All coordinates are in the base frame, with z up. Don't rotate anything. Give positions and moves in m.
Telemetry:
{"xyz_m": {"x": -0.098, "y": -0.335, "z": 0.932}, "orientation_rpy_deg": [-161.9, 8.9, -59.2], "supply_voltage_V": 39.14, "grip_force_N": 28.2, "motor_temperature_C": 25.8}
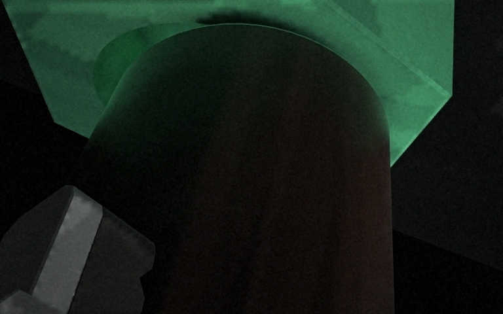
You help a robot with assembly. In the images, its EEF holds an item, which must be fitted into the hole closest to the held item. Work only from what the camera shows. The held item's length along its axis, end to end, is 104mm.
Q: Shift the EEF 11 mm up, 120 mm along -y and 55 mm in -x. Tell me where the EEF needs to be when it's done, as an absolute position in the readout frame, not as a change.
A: {"x": -0.153, "y": -0.455, "z": 0.943}
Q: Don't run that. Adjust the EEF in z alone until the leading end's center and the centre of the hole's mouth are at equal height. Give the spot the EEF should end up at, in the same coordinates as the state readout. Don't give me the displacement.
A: {"x": -0.098, "y": -0.335, "z": 0.918}
